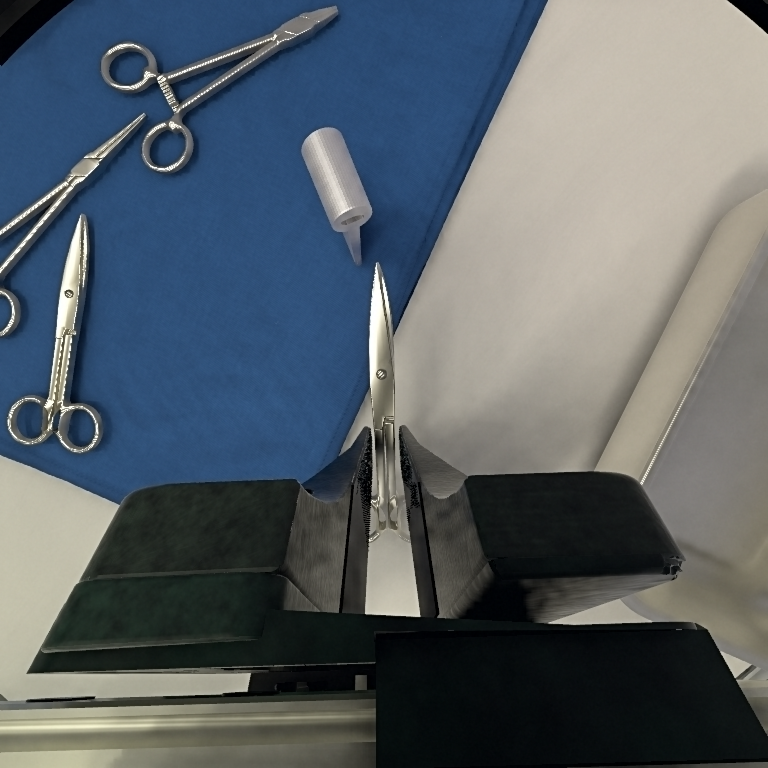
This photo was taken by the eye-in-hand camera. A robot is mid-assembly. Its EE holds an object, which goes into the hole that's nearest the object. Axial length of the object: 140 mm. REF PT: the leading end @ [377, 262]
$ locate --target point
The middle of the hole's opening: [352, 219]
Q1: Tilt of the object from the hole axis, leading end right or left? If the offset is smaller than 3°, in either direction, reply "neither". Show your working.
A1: Leading end at [377, 262]
50 mm back along its center line: [382, 379]
If it were straight, that would be at [423, 374]
The difference has a component of 40.6 px left
At about 2.29 px/mm, that's 40.6 / 2.29 = 17.7 mm
Its back end leans asin(17.7 / 50) = 21° that way, so its leading end points right
Answer: right
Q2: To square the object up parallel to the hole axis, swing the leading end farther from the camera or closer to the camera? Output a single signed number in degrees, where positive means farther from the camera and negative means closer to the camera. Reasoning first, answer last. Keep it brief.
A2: If it were straight, the object would be seen about 73° from end-on
It's seen about 85° from end-on
Its back end leans 85 - 73 = 12° farther from the camera, so its leading end points closer to the camera
Answer: 12
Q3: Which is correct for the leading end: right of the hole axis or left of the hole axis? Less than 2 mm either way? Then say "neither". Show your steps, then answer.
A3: Leading end at [377, 262], hole at [352, 219]
Gap along the axis ≈ 19.4 mm
Pushed straight in, it lands at [359, 217]
Its miss has a component of 7.3 px right
Scale that way ≈ 2.47 px/mm
Offset = 7.3 / 2.47 = 3.0 mm
Answer: right
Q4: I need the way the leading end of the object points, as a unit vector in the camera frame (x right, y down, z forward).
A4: [-0.04, -0.96, -0.27]
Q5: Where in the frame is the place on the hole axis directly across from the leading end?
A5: [370, 264]
